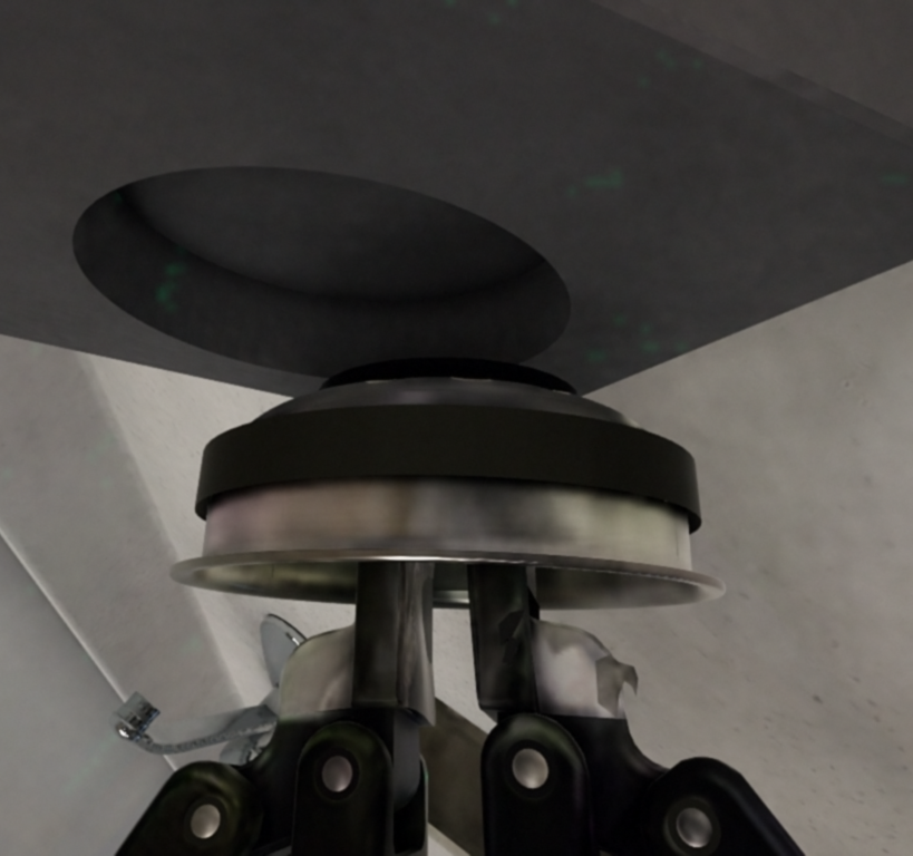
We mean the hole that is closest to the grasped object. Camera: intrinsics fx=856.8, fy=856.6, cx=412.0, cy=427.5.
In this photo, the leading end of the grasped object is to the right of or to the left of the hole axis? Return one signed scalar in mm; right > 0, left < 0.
21
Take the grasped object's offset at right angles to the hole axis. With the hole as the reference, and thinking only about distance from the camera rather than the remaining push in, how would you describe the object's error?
Further from the camera than the target
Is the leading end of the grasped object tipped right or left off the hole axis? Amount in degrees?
Left, 4 degrees
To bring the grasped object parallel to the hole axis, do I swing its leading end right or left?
Right
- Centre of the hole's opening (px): [326, 302]
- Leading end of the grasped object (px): [447, 401]
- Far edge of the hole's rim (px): [331, 378]
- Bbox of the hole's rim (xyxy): [72, 166, 570, 382]
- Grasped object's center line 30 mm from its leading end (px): [443, 588]
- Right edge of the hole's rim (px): [563, 331]
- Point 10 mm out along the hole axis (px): [318, 360]
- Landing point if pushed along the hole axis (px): [455, 322]
